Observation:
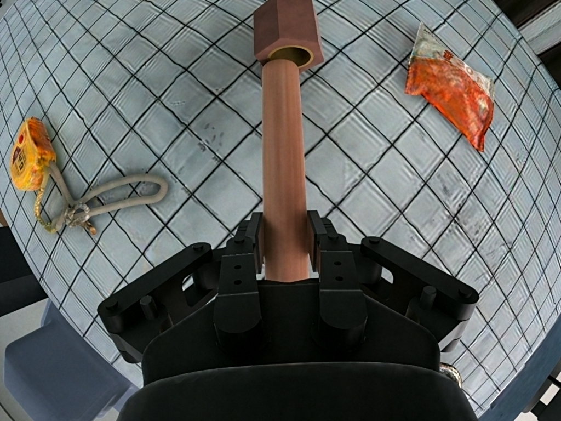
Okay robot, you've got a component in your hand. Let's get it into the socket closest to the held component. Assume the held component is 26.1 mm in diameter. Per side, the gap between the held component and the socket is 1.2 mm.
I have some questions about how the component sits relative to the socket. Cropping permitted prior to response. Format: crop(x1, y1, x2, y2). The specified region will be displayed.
crop(190, 20, 380, 210)
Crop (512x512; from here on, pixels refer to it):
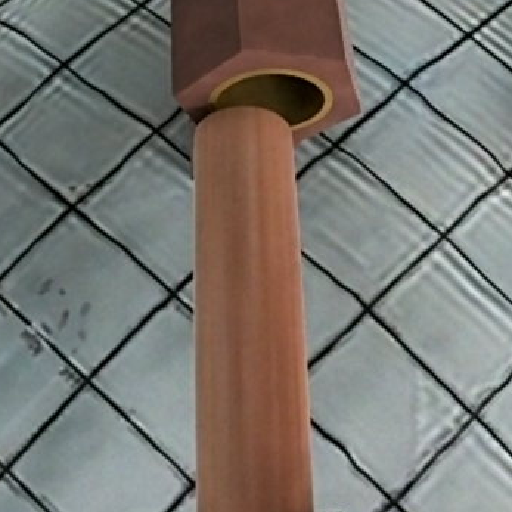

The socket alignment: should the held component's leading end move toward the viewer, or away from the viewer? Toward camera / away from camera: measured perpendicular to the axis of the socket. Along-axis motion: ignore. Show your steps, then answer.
Leading end at [242, 133], socket at [270, 103]
Gap along the axis ≈ 5.0 mm
Pushed straight in, it lands at [241, 118]
Its miss has a component of 13.4 px away from the viewer
Scale that way ≈ 1.89 px/mm
Offset = 13.4 / 1.89 = 7.1 mm
Final answer: toward

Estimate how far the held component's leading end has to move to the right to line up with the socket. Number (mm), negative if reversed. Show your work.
Leading end at [242, 133], socket at [270, 103]
Gap along the axis ≈ 5.0 mm
Pushed straight in, it lands at [241, 118]
Its miss has a component of 29.6 px to the left
Scale that way ≈ 3.76 px/mm
Offset = 29.6 / 3.76 = 7.9 mm
Final answer: 7.9

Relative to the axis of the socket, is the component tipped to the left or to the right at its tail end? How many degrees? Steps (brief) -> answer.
Leading end at [242, 133]
50 mm back along its center line: [248, 295]
If it were straight, that would be at [253, 305]
The difference has a component of 3.6 px to the left
At about 4.09 px/mm, that's 3.6 / 4.09 = 0.9 mm
Its tail end leans asin(0.9 / 50) = 1° that way, so its leading end points to the right
Final answer: left, 1°

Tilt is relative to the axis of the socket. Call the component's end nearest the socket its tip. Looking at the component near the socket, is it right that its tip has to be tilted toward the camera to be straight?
Yes

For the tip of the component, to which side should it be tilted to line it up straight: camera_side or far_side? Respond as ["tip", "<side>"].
["tip", "camera_side"]

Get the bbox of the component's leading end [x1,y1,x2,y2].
[194, 103, 291, 161]

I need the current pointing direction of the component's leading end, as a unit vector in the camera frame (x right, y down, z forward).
[-0.03, -0.99, 0.12]

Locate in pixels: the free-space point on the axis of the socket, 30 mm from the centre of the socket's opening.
[278, 202]

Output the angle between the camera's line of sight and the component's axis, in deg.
51°

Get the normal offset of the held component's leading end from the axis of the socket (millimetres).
10.6 mm
